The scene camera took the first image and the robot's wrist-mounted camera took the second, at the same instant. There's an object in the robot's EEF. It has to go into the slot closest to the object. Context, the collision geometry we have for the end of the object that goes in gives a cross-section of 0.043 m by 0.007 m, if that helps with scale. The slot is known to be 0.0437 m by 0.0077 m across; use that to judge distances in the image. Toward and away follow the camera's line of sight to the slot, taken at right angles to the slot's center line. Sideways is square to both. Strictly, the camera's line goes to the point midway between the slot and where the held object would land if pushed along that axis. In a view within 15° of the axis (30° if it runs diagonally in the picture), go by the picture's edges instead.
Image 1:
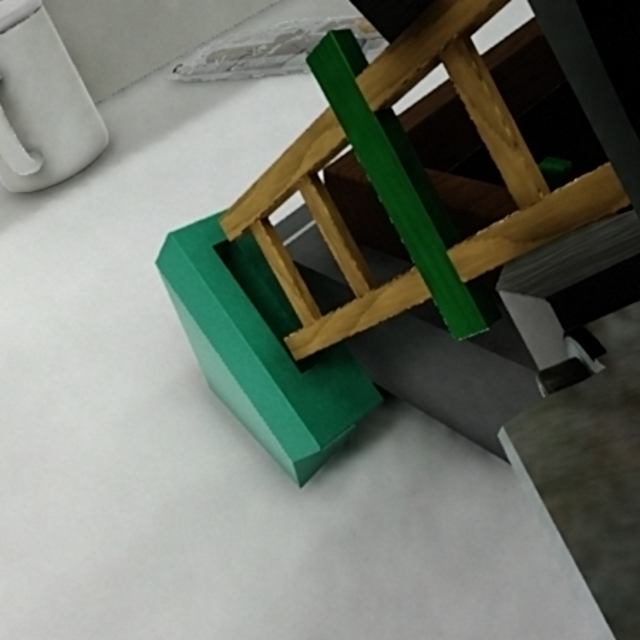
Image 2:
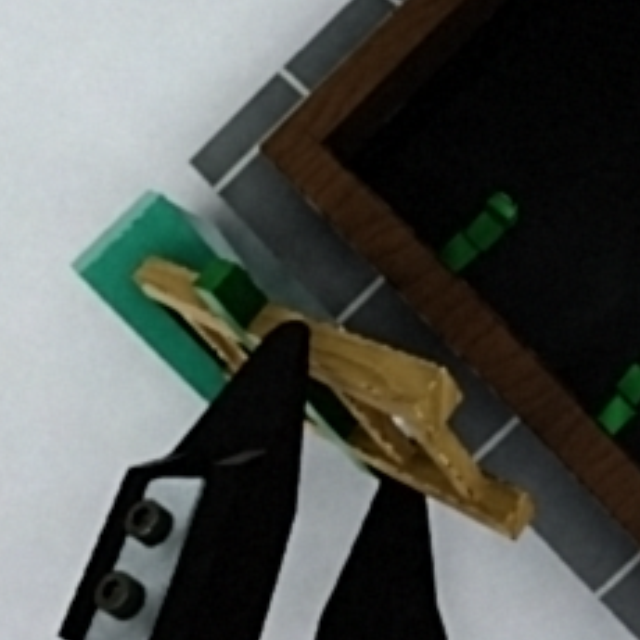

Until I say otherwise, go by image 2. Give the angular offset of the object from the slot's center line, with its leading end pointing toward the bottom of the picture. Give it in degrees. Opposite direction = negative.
-2

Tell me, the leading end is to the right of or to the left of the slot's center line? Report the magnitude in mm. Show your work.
Leading end at (195, 325), slot at (200, 324)
Gap along the axis ≈ 5.1 mm
Pushed straight in, it lands at (189, 320)
Its miss has a component of 11.4 px to the left
Scale that way ≈ 3.86 px/mm
Offset = 11.4 / 3.86 = 3.0 mm
So: Left, 3.0 mm

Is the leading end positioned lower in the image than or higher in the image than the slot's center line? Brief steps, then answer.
Leading end at (195, 325), slot at (200, 324)
Gap along the axis ≈ 5.1 mm
Pushed straight in, it lands at (189, 320)
Its miss has a component of 5.3 px toward the top of the picture
Scale that way ≈ 3.89 px/mm
Offset = 5.3 / 3.89 = 1.4 mm
So: Higher

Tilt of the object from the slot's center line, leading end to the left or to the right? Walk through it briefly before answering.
Leading end at (195, 325)
50 mm back along its center line: (323, 389)
If it were straight, that would be at (279, 388)
The difference has a component of 46.8 px to the right
At about 4.98 px/mm, that's 46.8 / 4.98 = 9.4 mm
Its back end leans asin(9.4 / 50) = 11° that way, so its leading end points to the left
So: Left
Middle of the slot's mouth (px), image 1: (266, 303)
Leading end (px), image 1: (264, 287)
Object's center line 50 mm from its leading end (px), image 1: (426, 172)
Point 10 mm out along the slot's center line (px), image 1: (283, 285)
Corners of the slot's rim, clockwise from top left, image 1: (211, 246), (231, 237), (320, 361), (301, 373)
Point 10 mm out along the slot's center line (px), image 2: (213, 334)
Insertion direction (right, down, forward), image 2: [-0.35, -0.06, 0.94]
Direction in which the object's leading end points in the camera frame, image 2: [-0.52, -0.09, 0.85]
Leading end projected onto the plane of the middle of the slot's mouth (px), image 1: (256, 296)
